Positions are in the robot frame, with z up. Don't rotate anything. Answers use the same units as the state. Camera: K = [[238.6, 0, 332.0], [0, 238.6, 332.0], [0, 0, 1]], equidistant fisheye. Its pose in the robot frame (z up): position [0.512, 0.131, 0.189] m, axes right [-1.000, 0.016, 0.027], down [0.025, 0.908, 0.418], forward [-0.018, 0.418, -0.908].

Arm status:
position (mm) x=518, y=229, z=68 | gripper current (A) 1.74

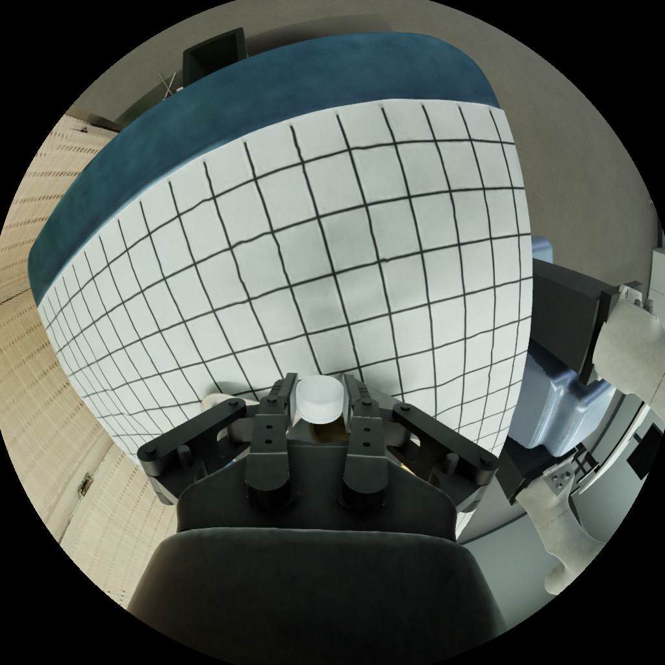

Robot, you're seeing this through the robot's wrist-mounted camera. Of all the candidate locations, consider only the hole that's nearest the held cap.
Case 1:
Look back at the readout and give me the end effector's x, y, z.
x=518, y=229, z=68
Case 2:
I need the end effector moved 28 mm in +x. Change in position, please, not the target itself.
x=28, y=0, z=0
